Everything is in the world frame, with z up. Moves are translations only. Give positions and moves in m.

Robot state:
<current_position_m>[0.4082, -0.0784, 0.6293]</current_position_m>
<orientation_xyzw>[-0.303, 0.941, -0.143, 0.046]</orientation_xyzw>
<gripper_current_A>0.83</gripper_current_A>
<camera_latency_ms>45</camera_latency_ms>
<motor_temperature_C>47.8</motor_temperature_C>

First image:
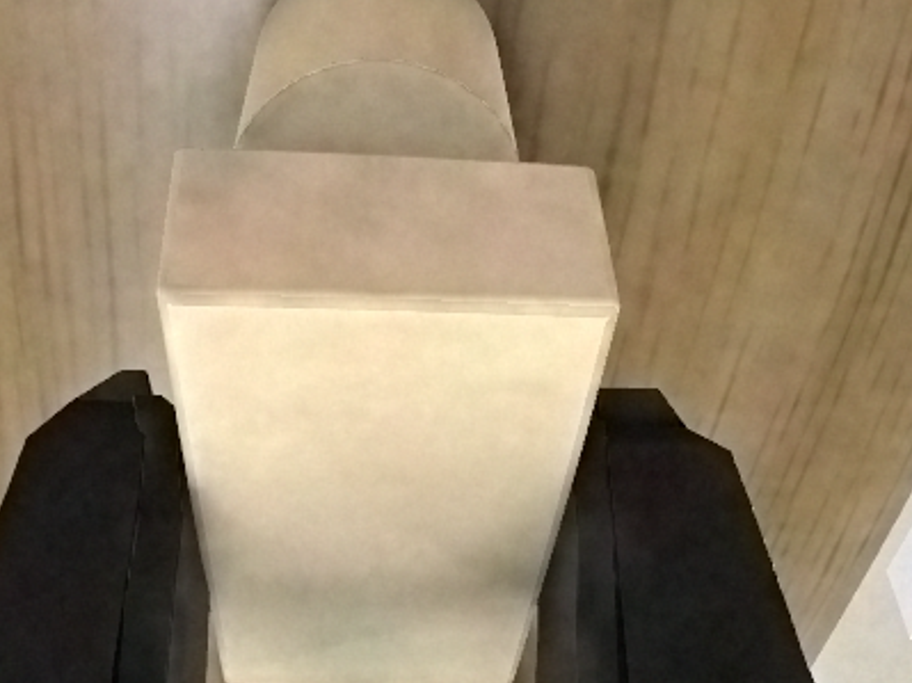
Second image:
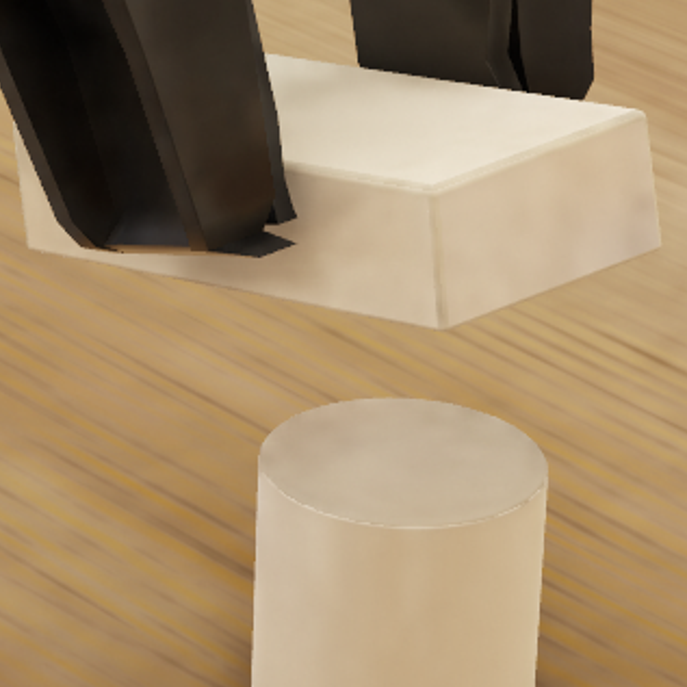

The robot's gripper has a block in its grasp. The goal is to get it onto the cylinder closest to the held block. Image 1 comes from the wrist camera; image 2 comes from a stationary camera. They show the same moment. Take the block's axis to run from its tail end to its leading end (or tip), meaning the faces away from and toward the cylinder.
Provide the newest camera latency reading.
45 ms

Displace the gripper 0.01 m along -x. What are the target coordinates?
[0.3982, -0.0784, 0.6293]

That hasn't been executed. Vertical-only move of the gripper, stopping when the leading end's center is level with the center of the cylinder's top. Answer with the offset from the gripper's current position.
[0.0000, 0.0000, -0.0201]
